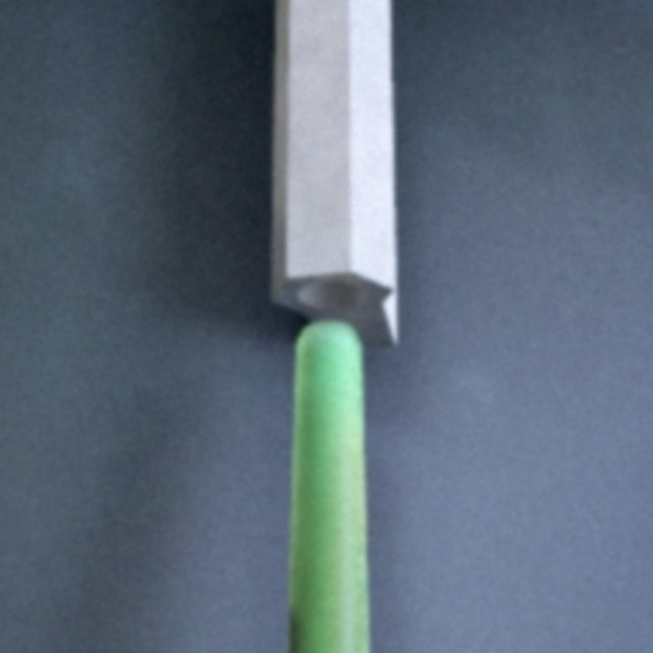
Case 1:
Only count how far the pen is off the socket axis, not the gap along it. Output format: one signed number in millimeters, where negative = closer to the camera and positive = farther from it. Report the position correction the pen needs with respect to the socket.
3
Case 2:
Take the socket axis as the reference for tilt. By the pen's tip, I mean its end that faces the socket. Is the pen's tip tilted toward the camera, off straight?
No.
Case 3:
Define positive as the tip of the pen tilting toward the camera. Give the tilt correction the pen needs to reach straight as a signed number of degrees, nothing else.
10
